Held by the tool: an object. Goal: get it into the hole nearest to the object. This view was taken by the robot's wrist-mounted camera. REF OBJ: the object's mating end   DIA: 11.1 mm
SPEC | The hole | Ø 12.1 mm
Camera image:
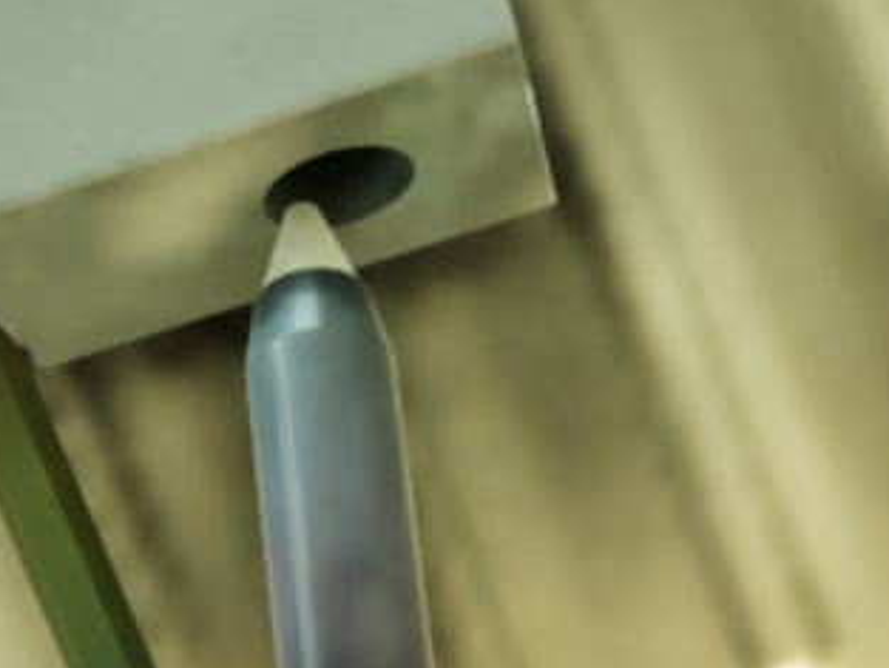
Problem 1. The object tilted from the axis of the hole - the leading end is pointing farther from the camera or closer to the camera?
Farther
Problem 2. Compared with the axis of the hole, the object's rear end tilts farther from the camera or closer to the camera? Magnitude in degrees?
Closer, 9 degrees
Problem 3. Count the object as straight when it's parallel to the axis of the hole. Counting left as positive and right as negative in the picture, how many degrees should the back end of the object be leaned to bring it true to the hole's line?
-7°
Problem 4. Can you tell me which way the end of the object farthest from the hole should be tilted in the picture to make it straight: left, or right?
Right
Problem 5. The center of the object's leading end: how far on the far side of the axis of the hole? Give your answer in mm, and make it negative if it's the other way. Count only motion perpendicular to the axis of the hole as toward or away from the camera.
0.5
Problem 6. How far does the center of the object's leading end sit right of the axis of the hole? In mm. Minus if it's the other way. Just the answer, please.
-3.2
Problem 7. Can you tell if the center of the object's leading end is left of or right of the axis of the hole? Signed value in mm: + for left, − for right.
3.2
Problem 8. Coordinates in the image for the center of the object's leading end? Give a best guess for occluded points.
(301, 209)
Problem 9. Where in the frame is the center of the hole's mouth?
(338, 188)
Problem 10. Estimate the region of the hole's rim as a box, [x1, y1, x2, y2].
[262, 145, 415, 229]
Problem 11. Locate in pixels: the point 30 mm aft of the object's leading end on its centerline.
(342, 559)
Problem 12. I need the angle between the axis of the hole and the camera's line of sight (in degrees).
63 degrees
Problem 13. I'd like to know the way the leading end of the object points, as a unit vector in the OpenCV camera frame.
[-0.11, -0.93, 0.34]
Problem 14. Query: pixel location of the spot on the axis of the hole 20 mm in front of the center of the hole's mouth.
(404, 426)
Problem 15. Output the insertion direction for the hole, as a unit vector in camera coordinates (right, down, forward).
[-0.25, -0.95, 0.20]
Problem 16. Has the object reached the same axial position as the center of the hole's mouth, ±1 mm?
Yes
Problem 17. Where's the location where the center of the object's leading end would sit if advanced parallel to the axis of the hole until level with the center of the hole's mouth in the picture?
(299, 202)
